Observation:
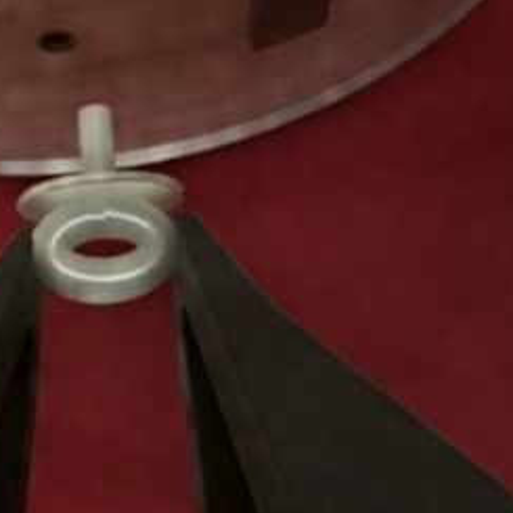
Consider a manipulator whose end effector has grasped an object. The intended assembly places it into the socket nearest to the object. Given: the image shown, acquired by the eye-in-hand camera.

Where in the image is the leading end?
(94, 111)
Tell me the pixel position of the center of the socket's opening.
(56, 43)
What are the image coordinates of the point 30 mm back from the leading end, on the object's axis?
(108, 291)
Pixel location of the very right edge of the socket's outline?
(74, 42)
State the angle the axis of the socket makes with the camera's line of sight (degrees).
57°
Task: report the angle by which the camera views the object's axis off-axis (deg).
67°
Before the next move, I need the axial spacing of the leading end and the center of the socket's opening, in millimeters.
15 mm
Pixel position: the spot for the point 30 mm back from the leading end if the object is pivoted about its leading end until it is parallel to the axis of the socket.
(106, 288)
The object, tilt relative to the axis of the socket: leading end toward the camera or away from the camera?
toward
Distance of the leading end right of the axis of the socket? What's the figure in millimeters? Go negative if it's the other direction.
+6
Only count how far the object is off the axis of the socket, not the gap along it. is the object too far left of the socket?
no
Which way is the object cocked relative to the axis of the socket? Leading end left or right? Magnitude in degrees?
left, 1°
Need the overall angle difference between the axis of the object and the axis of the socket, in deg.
5°
